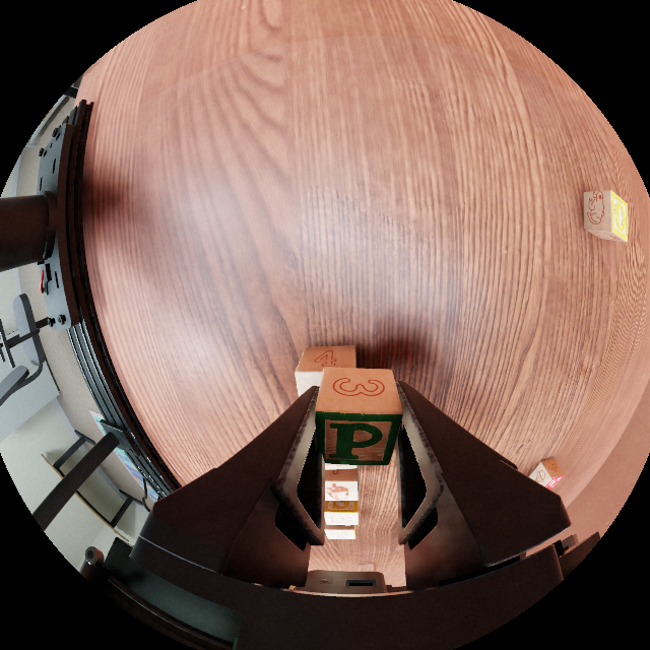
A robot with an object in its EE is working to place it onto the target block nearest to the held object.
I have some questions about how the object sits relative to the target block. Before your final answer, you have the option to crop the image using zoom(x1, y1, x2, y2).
zoom(270, 290, 460, 480)
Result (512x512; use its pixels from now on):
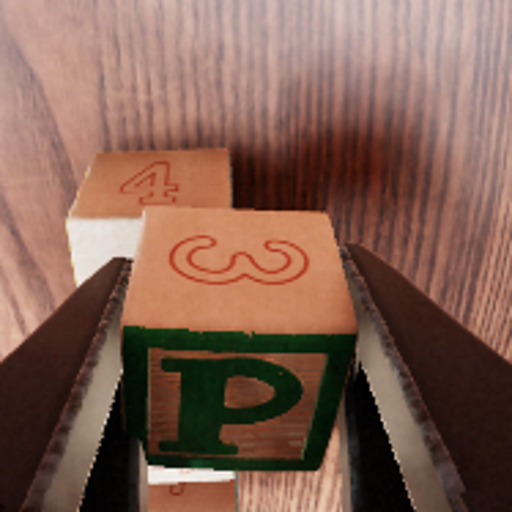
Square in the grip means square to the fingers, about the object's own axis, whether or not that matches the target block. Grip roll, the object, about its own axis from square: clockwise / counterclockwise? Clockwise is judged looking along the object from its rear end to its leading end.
Clockwise
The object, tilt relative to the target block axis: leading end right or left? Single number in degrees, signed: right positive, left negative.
0
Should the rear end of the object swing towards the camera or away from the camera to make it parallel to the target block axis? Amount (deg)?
1° towards
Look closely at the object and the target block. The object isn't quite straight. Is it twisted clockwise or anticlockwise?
clockwise
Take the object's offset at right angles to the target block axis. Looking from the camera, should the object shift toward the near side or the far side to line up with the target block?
Far side
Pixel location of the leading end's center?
(230, 280)
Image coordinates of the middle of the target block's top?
(153, 287)
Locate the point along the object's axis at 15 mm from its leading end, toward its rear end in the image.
(231, 339)
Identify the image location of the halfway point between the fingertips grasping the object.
(233, 291)
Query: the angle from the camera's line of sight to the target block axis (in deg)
37
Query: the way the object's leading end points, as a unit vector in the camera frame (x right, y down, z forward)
[0.10, -0.36, 0.93]
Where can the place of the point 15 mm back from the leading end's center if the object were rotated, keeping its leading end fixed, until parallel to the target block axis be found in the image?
(231, 337)
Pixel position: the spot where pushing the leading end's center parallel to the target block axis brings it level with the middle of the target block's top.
(230, 259)
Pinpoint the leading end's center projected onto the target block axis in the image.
(149, 309)
